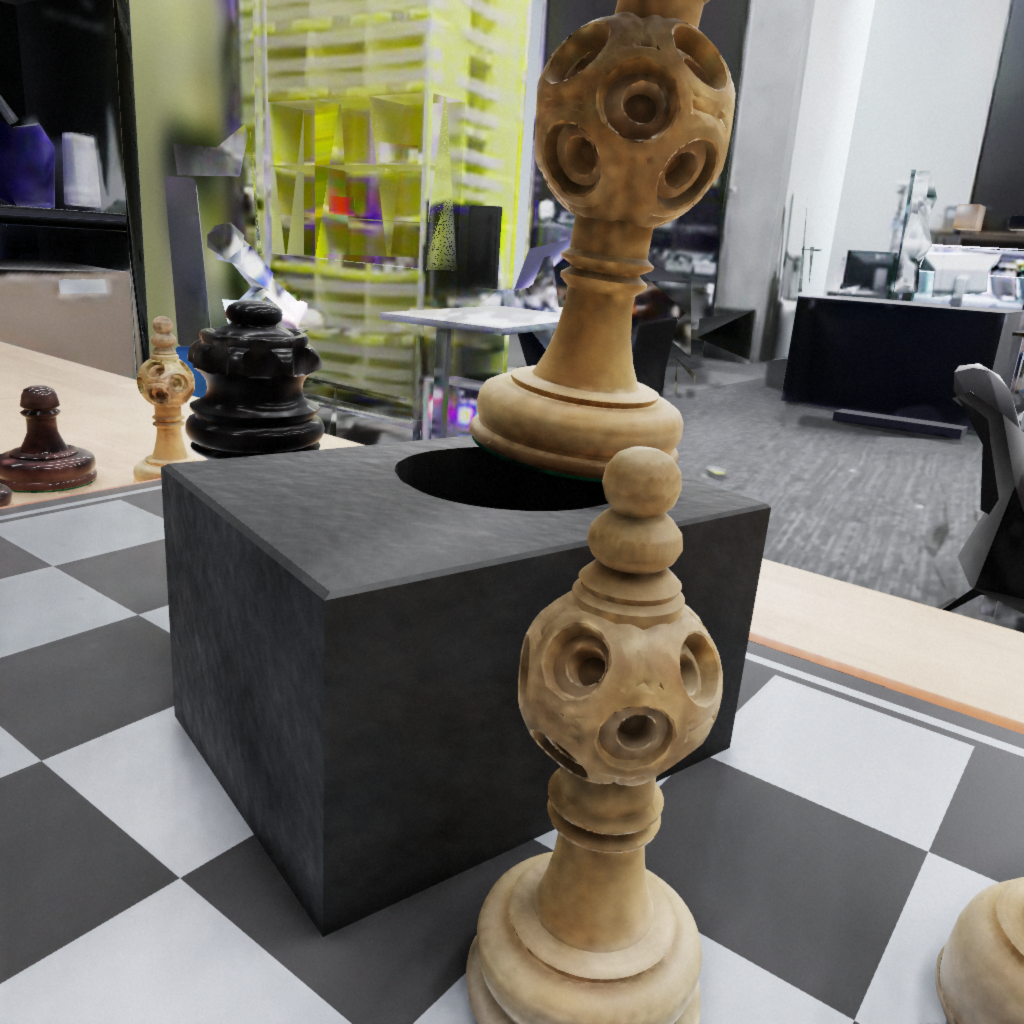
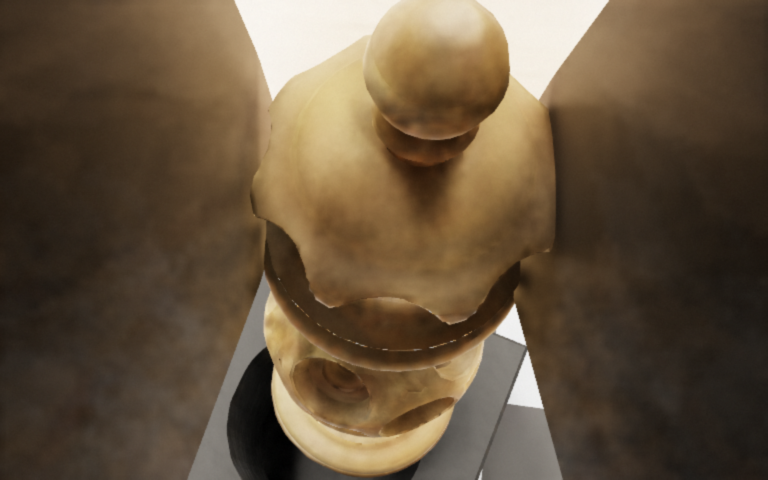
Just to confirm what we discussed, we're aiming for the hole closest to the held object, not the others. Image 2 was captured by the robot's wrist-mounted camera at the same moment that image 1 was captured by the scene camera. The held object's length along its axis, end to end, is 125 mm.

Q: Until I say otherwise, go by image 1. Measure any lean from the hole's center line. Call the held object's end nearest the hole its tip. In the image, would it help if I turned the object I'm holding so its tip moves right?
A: Yes
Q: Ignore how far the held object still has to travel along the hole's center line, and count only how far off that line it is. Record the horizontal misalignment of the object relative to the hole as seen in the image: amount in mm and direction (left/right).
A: 10.0 mm right
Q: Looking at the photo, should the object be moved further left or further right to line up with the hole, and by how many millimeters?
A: Further left, 10.0 mm
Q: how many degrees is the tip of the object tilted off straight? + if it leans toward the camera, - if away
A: -2°
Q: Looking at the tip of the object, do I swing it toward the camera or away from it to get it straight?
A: Toward
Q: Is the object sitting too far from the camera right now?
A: Yes
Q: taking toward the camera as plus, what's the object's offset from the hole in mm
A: -2.7 mm
